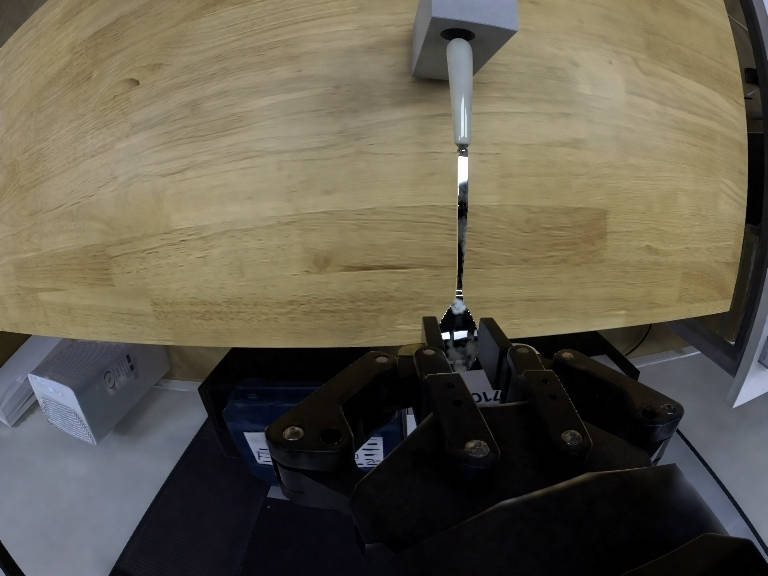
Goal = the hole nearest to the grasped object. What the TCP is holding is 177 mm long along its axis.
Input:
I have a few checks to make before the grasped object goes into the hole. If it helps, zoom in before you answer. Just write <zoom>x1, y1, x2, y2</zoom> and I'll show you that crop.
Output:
<zoom>390, 0, 520, 130</zoom>
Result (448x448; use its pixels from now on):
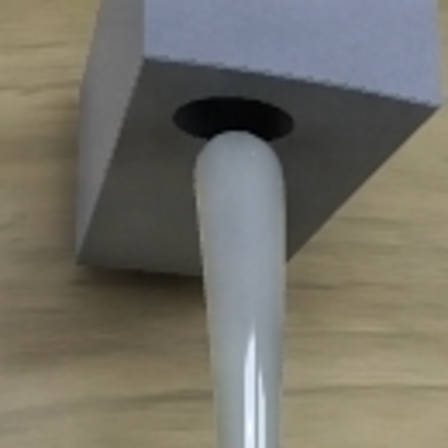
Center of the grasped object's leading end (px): (236, 135)
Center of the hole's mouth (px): (233, 121)
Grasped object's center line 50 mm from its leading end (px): (249, 426)
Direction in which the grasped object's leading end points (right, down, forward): [0.01, -0.98, -0.22]
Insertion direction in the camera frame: [0.04, -0.95, -0.32]
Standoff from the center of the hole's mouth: 3.5 mm
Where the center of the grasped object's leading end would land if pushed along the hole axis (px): (236, 117)

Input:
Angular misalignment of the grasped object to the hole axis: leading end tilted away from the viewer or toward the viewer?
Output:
Away

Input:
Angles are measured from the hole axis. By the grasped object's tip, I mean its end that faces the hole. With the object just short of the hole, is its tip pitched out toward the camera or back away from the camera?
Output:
Back away from the camera

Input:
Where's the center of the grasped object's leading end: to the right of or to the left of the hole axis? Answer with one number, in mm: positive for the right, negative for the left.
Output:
0.5

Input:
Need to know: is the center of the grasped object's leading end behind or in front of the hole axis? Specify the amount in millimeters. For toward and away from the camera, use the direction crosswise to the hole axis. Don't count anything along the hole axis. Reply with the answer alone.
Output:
In front, 1.7 mm

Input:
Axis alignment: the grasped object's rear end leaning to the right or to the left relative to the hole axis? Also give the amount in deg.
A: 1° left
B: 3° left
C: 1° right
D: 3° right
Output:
D

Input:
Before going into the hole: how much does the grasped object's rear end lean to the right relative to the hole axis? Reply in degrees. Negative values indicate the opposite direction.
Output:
3
